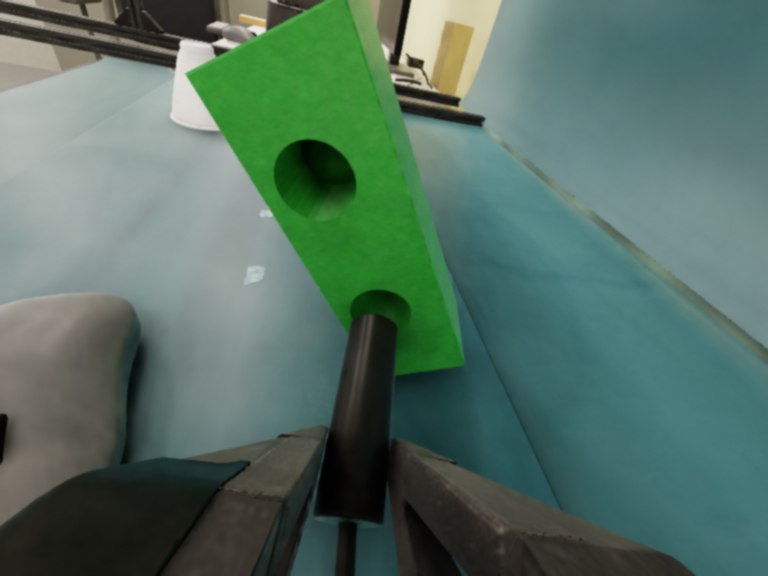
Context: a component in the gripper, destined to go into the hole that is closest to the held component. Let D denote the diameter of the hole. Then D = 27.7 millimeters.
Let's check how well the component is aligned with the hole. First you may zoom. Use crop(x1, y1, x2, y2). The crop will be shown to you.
crop(230, 250, 530, 550)
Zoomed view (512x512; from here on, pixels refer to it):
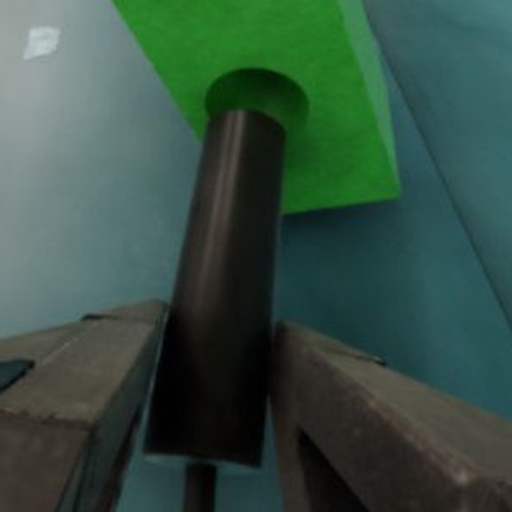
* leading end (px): [245, 132]
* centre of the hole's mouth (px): [256, 107]
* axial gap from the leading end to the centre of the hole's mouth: 3.6 mm
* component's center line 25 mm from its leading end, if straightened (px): [234, 212]
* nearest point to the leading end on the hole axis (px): [255, 117]
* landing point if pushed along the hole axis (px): [247, 122]
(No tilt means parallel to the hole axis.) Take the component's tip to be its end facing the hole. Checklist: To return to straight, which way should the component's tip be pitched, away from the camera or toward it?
The tip should be pitched 8° away from the camera.
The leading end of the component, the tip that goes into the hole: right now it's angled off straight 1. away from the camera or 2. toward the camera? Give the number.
2
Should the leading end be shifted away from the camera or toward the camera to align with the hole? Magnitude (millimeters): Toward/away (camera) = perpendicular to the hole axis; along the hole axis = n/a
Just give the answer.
toward, 6.2 mm
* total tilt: 8°
